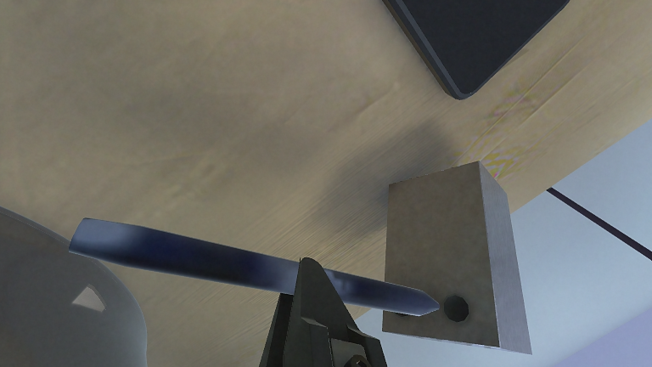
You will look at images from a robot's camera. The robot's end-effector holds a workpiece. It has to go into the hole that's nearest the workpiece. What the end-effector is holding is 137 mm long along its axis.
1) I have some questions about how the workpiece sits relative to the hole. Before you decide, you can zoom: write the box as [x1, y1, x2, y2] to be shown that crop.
[370, 257, 480, 367]
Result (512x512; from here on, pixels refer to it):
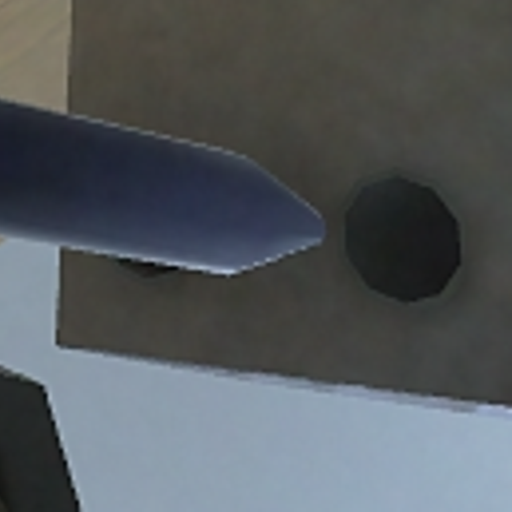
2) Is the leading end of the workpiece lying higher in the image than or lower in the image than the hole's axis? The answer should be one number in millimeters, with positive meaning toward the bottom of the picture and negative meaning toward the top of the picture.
+1.9
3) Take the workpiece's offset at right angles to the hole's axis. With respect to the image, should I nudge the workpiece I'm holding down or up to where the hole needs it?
up
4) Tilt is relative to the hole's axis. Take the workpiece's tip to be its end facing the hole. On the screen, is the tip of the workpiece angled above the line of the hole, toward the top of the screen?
Yes
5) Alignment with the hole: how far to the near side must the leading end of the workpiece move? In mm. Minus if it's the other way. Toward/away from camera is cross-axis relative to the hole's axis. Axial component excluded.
+1.4
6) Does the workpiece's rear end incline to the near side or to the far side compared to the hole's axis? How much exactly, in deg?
Far side, 11 degrees
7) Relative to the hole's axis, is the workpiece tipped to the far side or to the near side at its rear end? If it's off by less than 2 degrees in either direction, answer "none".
Far side
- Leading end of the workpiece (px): (312, 227)
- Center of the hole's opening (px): (400, 238)
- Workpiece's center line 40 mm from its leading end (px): (9, 167)
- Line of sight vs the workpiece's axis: 38 degrees
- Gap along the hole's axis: 16.7 mm
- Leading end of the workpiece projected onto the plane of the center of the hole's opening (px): (384, 252)
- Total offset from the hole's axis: 2.3 mm
